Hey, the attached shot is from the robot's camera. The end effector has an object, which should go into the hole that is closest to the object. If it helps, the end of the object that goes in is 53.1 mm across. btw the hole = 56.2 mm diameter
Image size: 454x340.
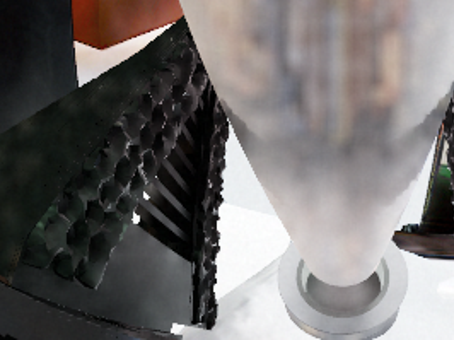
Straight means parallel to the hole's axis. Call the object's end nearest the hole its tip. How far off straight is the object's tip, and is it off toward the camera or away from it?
9.3°, away from the camera
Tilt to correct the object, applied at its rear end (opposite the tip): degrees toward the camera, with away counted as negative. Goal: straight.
-9.3°
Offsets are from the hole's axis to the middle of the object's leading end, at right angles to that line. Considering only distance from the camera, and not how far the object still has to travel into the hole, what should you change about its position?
Move it closer to the camera
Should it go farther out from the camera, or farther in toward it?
Farther in toward the camera, 17.5 mm.
